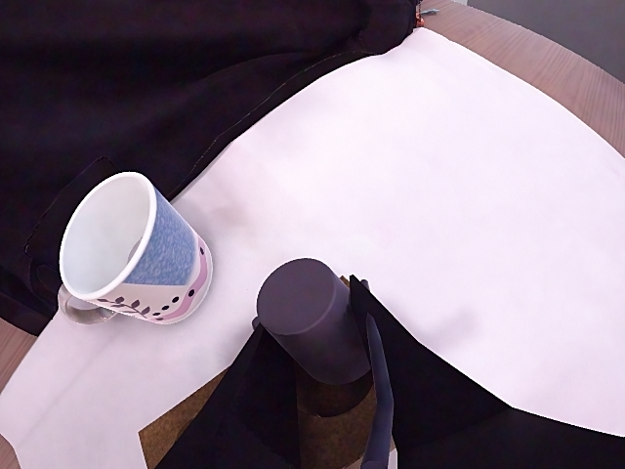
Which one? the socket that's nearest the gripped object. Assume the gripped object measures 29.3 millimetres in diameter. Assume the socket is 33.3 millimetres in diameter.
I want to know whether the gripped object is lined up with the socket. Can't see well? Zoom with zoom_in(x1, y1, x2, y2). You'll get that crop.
zoom_in(230, 230, 450, 450)
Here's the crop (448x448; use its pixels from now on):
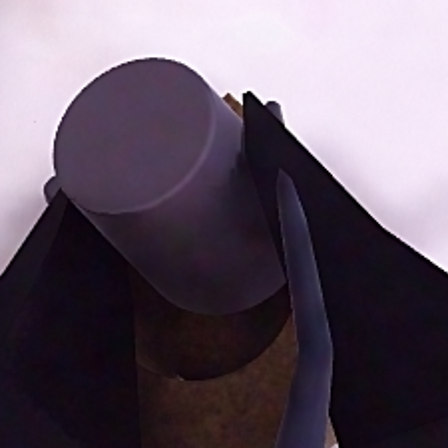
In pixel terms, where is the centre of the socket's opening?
(197, 282)
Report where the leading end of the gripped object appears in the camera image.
(221, 228)
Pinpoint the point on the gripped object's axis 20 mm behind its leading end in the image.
(175, 180)
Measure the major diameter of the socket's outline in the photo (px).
200
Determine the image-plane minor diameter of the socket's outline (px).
178
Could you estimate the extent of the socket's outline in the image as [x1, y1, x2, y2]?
[106, 192, 297, 380]
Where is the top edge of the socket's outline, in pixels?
(195, 194)
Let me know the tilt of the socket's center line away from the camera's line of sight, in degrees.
26
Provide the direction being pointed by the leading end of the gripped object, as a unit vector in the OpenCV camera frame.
[0.38, 0.61, 0.69]
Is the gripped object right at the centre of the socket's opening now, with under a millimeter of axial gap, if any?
No
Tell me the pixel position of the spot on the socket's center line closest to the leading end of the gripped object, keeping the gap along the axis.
(191, 277)
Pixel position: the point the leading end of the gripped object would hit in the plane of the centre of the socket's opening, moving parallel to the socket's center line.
(227, 234)
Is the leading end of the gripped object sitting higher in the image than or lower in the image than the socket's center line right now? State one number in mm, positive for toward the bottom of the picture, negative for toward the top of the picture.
-7.8
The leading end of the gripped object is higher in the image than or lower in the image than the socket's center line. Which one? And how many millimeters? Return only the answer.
7.8 mm higher
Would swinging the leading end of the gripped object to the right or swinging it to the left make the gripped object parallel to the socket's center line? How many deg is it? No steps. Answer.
0°
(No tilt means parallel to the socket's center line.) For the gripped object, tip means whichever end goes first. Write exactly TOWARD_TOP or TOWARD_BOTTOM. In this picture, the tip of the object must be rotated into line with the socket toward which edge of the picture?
TOWARD_BOTTOM
